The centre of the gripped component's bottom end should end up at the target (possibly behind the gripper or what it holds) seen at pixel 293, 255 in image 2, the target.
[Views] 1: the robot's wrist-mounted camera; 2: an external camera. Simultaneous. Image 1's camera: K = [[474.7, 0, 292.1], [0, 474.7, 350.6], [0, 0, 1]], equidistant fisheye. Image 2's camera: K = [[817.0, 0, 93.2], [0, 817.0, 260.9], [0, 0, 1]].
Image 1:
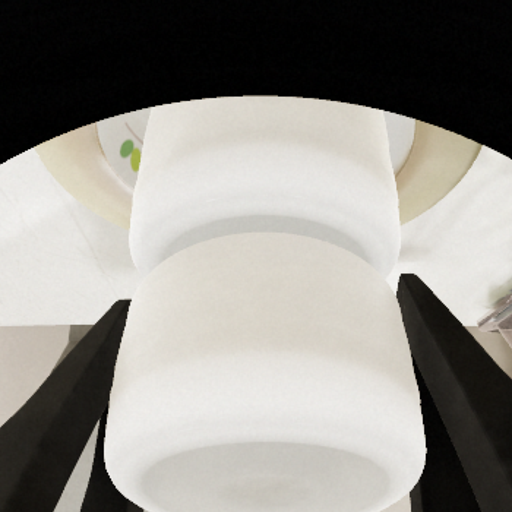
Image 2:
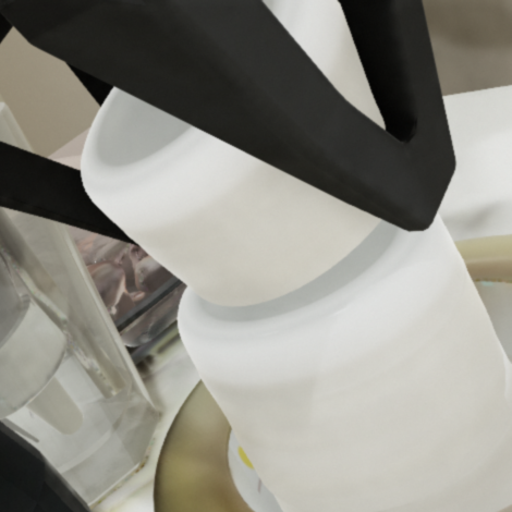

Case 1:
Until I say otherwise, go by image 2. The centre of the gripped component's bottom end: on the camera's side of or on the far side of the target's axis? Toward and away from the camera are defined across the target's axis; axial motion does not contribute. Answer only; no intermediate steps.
Far side

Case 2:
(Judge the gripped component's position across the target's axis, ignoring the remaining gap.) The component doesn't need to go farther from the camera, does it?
No, it doesn't.

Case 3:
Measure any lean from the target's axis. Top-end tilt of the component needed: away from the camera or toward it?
The top end needs tilting 12° away from the camera.

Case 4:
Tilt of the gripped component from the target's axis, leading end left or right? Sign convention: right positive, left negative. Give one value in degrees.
16

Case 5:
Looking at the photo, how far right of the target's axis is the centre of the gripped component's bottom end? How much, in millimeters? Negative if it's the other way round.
5.3

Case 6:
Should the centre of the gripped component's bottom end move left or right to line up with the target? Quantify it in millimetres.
5.3 mm left
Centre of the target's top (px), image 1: (264, 273)
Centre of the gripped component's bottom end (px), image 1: (264, 340)
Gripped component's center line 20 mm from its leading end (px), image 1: (264, 431)
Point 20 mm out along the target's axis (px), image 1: (264, 375)
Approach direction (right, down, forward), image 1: [-0.02, -0.95, 0.30]
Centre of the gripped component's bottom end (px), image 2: (291, 186)
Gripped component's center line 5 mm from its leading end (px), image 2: (274, 169)
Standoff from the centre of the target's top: 11.1 mm
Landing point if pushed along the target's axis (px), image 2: (315, 234)
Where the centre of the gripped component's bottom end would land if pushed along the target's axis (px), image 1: (264, 288)
